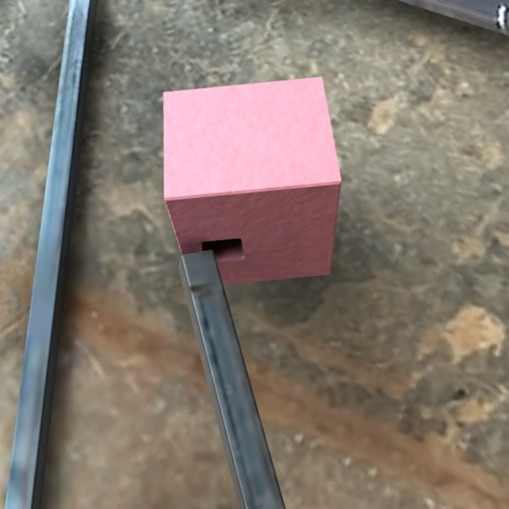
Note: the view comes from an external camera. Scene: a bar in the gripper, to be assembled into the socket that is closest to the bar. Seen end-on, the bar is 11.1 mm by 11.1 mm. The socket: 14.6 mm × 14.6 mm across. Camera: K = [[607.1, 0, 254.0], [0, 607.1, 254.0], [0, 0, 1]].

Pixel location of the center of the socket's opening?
(221, 251)
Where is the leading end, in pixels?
(195, 258)
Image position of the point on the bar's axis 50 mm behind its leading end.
(234, 405)
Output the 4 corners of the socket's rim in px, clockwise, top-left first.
(197, 242), (241, 238), (244, 259), (202, 263)
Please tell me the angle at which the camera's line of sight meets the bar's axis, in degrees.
67°
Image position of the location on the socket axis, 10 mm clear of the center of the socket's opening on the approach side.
(223, 276)
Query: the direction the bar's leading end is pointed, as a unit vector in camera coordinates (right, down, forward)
[-0.27, -0.89, 0.38]
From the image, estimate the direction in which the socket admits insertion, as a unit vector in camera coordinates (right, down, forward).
[-0.08, -0.86, 0.50]
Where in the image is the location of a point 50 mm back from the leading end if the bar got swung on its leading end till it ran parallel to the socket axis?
(200, 407)
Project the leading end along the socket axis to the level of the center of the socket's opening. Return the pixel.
(195, 247)
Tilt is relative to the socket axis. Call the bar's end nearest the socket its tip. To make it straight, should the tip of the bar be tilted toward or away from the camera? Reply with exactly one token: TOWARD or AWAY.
AWAY
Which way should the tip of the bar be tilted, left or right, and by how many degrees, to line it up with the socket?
Right, 12 degrees
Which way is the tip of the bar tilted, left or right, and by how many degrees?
Left, 12 degrees
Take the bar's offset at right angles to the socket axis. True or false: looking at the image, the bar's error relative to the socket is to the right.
False
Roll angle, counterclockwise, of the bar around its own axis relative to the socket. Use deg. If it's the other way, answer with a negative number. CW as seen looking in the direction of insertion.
-13
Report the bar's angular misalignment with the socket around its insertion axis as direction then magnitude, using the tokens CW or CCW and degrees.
CW 13
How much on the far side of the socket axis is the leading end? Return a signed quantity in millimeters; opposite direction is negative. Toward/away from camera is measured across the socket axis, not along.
-2.9
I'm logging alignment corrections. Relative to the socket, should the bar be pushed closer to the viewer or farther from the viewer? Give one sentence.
It should be pushed farther from the viewer.
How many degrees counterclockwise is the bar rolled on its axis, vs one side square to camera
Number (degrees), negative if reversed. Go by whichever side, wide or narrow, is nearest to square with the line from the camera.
-12
